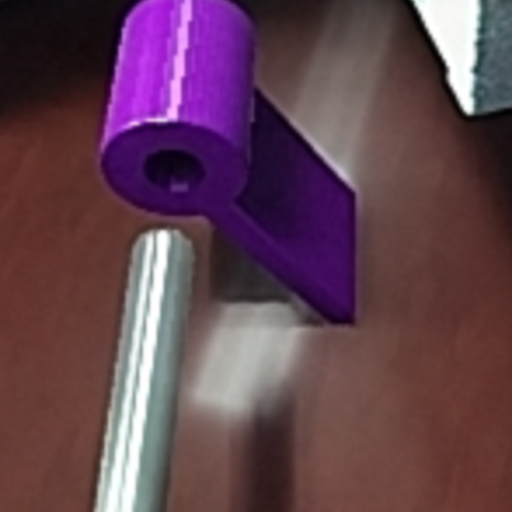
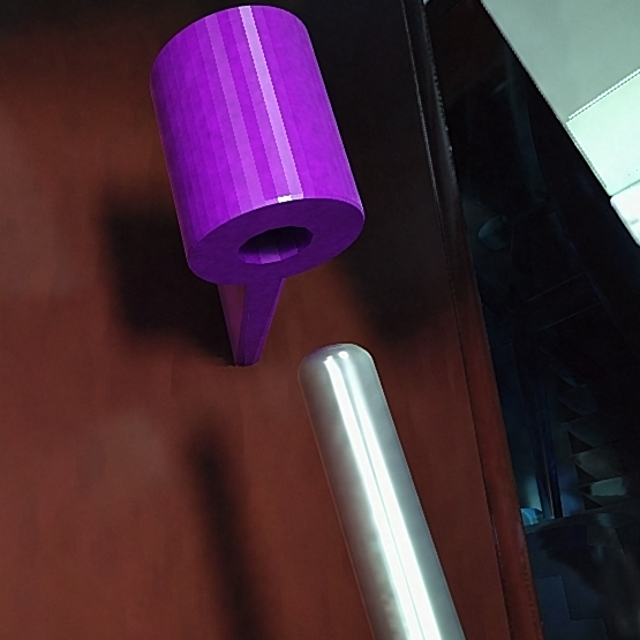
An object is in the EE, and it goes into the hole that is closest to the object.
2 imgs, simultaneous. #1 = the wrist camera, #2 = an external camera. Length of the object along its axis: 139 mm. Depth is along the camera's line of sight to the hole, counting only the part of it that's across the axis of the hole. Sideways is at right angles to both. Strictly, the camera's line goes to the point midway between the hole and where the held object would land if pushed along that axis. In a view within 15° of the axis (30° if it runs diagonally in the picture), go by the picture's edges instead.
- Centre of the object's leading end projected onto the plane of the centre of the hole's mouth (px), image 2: (296, 232)
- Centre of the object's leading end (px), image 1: (165, 240)
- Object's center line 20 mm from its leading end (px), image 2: (373, 494)
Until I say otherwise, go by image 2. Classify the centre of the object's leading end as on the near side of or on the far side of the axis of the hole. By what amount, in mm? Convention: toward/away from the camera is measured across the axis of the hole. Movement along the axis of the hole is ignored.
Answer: 2.2 mm to the near side
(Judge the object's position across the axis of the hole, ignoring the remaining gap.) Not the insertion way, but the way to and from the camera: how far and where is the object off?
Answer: 2.2 mm too close to the camera
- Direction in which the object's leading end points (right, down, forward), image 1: [0.12, -0.78, 0.62]
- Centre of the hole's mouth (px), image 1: (173, 170)
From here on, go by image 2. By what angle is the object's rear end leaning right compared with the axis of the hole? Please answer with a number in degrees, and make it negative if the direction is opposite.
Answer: 2
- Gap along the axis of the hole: 18.6 mm
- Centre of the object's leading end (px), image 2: (328, 351)
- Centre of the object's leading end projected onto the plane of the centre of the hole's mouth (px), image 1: (175, 155)
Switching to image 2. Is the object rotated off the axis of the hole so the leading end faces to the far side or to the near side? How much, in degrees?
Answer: 1° to the far side
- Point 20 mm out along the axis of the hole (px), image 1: (162, 262)
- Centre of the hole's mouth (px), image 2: (274, 245)
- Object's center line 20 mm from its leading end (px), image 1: (152, 340)
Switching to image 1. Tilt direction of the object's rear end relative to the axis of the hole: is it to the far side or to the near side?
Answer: Near side
